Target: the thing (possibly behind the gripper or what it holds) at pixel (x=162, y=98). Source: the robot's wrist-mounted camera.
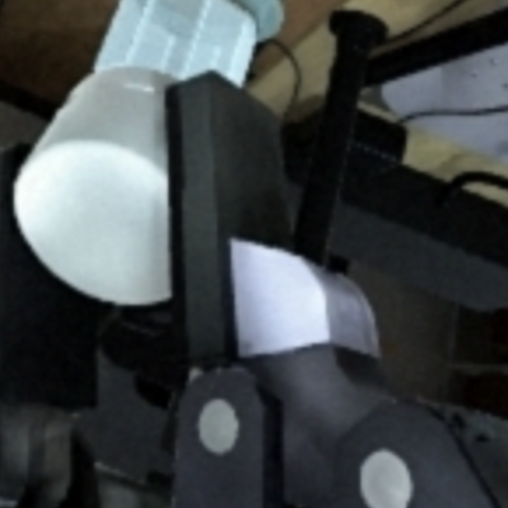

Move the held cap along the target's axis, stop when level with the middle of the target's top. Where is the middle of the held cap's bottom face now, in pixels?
(164, 98)
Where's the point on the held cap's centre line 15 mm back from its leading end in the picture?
(114, 205)
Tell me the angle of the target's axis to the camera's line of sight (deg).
71°
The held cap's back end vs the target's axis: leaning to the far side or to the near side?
near side
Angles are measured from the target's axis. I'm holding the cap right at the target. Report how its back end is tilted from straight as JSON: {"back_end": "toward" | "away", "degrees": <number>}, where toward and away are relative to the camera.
{"back_end": "toward", "degrees": 32}
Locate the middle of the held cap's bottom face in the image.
(147, 145)
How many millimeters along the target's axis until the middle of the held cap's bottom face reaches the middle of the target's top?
9 mm
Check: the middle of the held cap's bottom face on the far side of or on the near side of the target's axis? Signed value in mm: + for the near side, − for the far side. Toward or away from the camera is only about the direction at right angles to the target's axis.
0
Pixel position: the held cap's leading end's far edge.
(119, 206)
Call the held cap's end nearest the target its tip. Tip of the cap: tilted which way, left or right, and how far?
7° to the right
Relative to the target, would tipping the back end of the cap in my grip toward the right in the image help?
Yes
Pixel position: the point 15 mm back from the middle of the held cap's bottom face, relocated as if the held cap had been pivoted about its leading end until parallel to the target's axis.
(117, 234)
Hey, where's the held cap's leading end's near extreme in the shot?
(178, 77)
